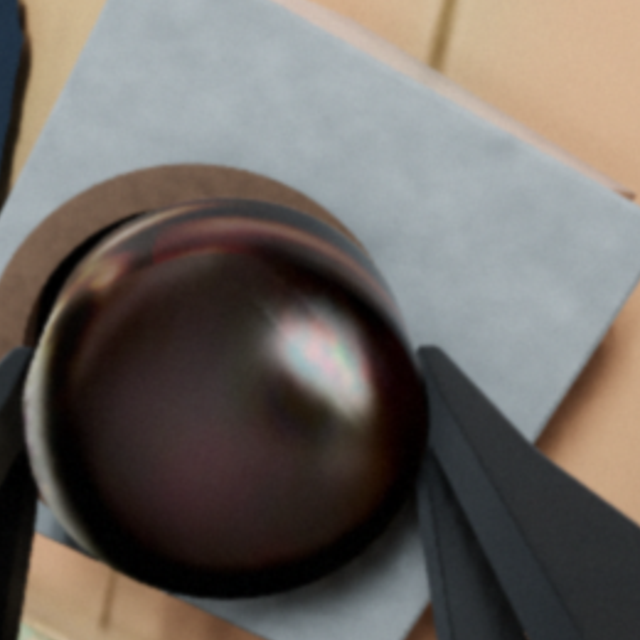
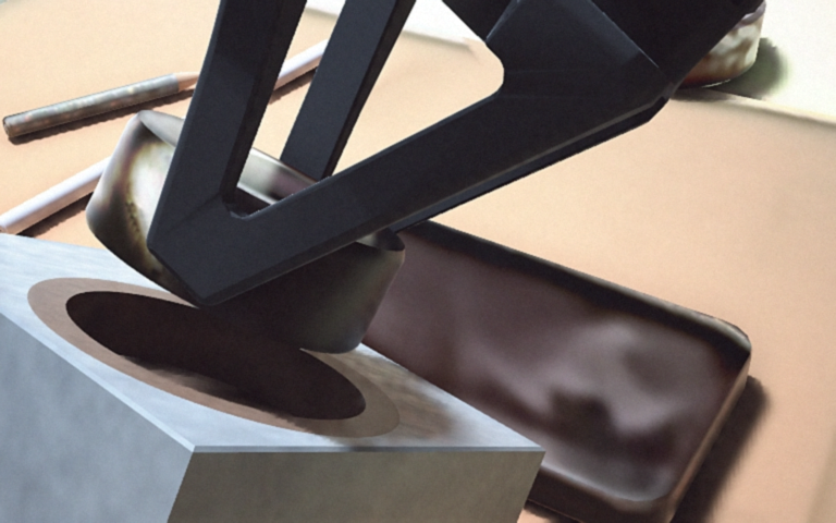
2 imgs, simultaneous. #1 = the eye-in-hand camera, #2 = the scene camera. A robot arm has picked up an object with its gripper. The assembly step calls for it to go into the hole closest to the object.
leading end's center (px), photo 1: [227, 366]
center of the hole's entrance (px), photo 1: [192, 372]
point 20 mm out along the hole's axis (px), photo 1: [187, 424]
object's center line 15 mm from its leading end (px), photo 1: [226, 418]
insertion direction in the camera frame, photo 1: [-0.01, -0.25, 0.97]
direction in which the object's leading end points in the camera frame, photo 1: [-0.01, -0.36, 0.93]
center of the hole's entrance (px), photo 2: [219, 351]
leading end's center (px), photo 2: [224, 278]
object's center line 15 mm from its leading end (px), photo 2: [262, 204]
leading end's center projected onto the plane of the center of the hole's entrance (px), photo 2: [203, 336]
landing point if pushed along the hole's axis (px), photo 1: [227, 340]
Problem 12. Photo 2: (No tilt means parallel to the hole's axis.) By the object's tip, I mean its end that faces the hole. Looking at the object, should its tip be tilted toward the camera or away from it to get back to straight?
toward
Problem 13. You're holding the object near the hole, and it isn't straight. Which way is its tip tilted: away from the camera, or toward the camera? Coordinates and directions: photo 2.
away
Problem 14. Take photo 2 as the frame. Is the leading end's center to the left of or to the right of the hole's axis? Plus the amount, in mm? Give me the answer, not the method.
4 mm left
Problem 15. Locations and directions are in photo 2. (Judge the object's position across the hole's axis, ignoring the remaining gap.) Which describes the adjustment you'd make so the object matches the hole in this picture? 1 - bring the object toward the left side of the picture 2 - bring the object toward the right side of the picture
2
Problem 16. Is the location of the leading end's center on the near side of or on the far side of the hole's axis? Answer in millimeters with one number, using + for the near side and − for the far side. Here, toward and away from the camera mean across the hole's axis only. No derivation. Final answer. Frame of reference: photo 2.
-7
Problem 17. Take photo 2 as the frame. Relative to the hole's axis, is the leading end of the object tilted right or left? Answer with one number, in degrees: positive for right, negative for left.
-7
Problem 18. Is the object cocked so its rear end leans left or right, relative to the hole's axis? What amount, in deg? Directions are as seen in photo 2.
7° right
